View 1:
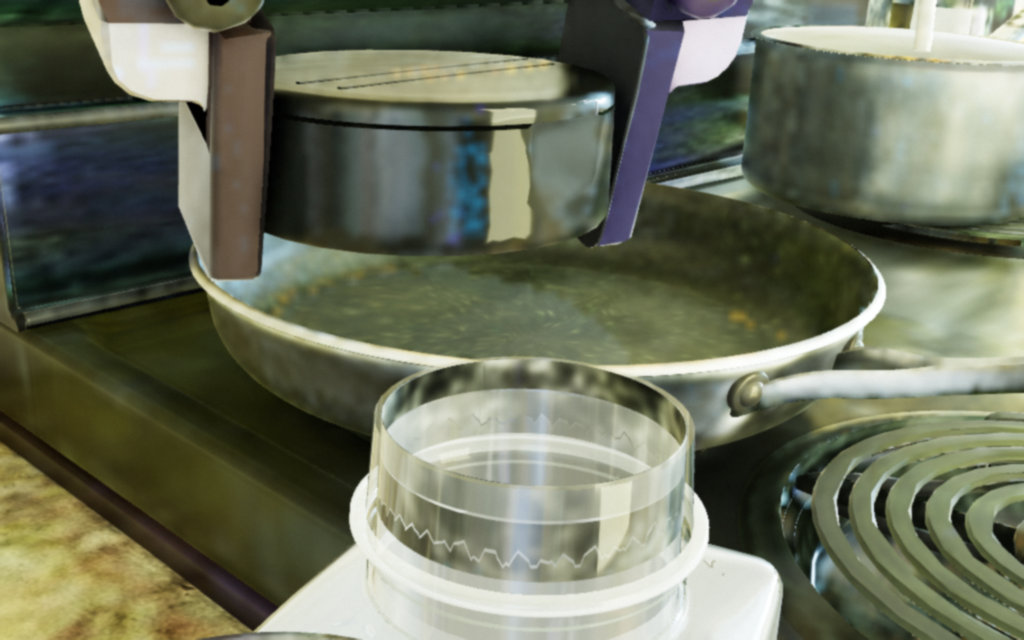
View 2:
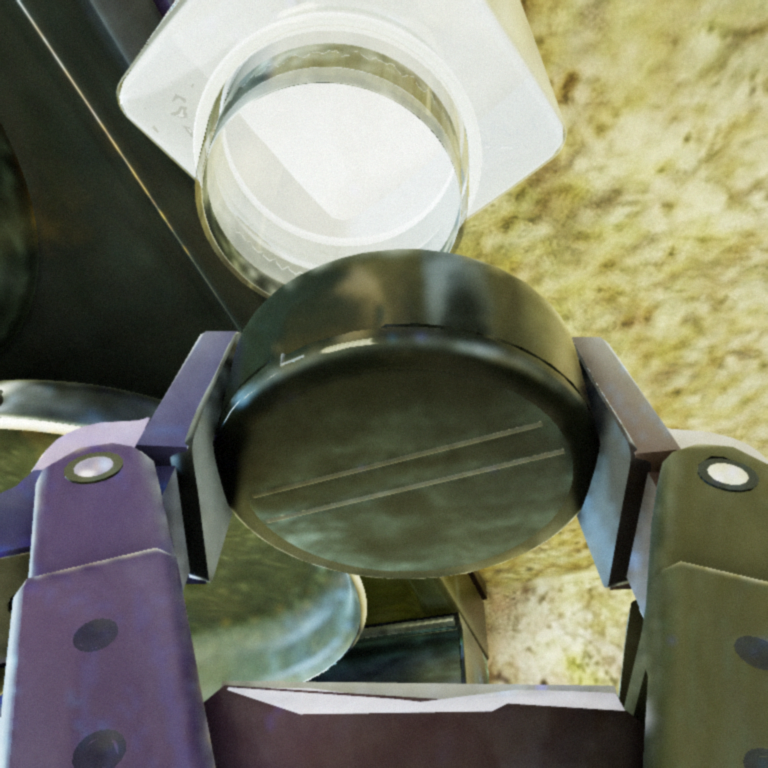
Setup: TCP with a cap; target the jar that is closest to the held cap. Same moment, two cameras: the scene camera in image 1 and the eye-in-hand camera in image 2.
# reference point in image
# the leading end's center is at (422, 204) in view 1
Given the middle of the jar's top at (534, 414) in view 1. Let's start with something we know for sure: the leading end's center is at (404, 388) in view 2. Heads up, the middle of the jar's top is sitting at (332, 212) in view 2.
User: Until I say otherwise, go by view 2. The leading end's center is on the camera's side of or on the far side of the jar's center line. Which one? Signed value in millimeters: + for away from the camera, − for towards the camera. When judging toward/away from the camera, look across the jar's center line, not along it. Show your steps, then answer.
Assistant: View 2: leading end at (404, 388), jar at (332, 212)
View 1: leading end at (422, 204), jar at (534, 414)
Let g be the gap along the axis, d the offset away from view 2's camera, and s the offset to the right in view 2
s ≈ 14.1 mm
In view 2 it looks 25.6 mm out along the axis: 0.53 g + 0.85 d - 0.09 s = 25.6
In view 1 it looks 30.1 mm out along the axis: 0.91 g + 0.37 d - 0.17 s = 30.1
Solving: g = 30.6 mm, d = 12.5 mm
So: 12.5

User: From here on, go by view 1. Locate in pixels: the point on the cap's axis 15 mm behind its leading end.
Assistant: (423, 102)

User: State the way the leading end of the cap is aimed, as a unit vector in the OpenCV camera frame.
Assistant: [-0.04, 0.94, 0.34]

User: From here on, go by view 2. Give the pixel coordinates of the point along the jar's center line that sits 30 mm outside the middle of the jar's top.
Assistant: (317, 320)

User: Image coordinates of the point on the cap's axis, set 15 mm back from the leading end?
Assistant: (405, 461)

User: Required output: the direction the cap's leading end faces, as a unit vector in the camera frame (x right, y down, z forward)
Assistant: [0.01, -0.71, 0.70]

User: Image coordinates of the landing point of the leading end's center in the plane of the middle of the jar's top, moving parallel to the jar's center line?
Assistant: (404, 275)

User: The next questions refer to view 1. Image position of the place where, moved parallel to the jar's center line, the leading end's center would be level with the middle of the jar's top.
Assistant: (419, 393)
